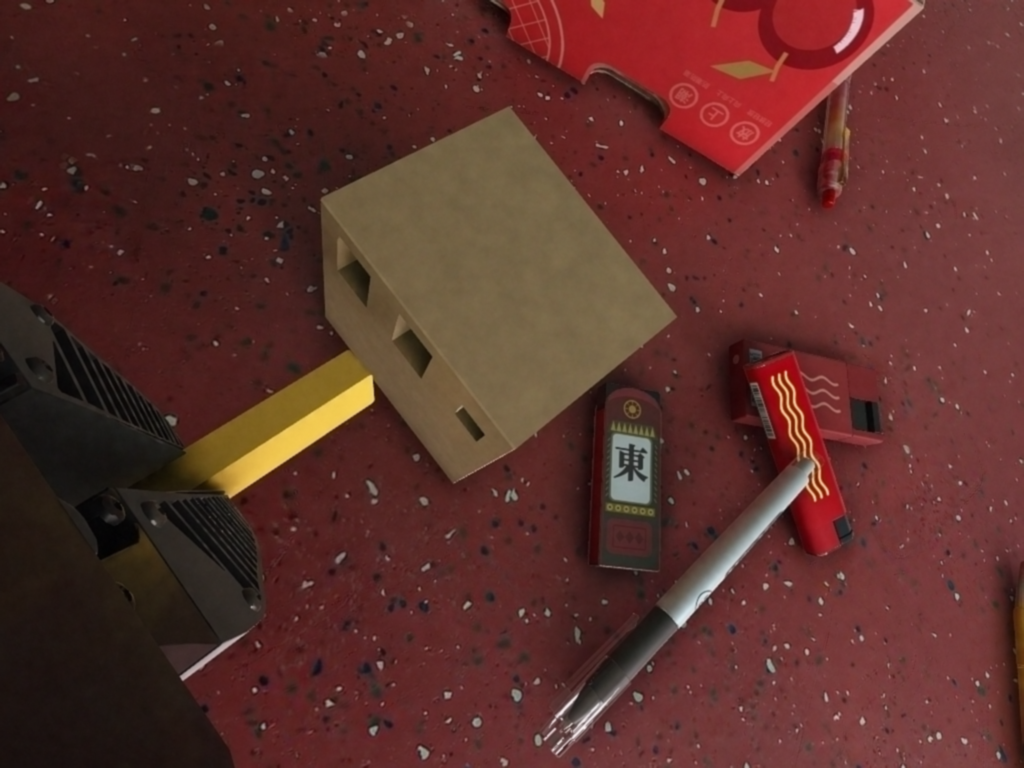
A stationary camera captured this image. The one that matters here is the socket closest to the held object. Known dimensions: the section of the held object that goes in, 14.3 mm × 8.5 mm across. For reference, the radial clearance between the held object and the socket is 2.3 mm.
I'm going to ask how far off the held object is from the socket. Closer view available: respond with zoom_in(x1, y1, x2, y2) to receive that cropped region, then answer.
zoom_in(110, 180, 460, 530)
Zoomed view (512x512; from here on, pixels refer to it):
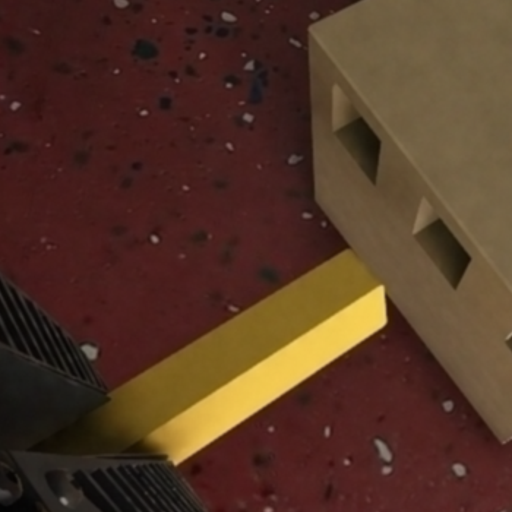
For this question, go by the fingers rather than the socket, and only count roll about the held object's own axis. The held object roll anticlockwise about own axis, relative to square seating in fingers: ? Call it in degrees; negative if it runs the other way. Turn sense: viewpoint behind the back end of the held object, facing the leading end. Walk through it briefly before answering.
Across its leading end, its midline runs from (354, 269) to (385, 304)
Square in the fingers, that would run from (354, 266) to (385, 306)
So it's rolled about 13° anticlockwise
Answer: 13
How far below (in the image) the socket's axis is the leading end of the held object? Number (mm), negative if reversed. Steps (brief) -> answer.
Leading end at (369, 286), socket at (439, 245)
Gap along the axis ≈ 14.4 mm
Pushed straight in, it lands at (439, 240)
Its miss has a component of 4.0 px toward the top of the picture
Scale that way ≈ 5.86 px/mm
Offset = 4.0 / 5.86 = 0.7 mm
Answer: -0.7
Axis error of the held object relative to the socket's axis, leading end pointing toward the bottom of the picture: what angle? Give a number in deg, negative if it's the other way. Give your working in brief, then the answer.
Leading end at (369, 286)
30 mm back along its center line: (201, 394)
If it were straight, that would be at (202, 395)
The difference has a component of 1.8 px toward the top of the picture
At about 6.78 px/mm, that's 1.8 / 6.78 = 0.3 mm
Its back end leans asin(0.3 / 30) = 1° that way, so its leading end points toward the bottom of the picture
Answer: 1
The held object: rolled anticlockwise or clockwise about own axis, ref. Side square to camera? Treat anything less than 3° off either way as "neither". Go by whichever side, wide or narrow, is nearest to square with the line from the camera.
Anticlockwise
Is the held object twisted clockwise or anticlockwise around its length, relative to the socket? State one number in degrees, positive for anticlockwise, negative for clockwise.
13
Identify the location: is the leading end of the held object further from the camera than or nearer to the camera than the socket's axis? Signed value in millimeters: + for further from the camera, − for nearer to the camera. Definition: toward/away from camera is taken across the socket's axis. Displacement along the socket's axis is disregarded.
-1.6
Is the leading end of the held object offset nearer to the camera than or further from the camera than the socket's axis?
Nearer
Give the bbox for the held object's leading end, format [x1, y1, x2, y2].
[351, 246, 387, 324]
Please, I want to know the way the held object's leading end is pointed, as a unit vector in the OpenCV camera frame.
[0.72, -0.54, 0.44]
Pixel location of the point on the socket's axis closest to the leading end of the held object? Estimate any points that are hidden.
(370, 291)
